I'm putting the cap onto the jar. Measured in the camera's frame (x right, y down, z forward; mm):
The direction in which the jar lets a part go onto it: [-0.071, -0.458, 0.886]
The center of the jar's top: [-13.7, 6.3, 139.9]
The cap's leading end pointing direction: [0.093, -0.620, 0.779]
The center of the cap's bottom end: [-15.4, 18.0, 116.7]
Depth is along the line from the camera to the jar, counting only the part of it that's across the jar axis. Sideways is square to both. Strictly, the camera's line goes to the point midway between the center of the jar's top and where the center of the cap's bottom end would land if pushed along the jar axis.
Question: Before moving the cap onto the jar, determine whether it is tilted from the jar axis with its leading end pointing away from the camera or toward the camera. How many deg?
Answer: toward, 12 deg
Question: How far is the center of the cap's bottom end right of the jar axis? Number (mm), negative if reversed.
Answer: -3.5
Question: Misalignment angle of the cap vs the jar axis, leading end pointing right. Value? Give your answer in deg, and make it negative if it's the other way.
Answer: 8
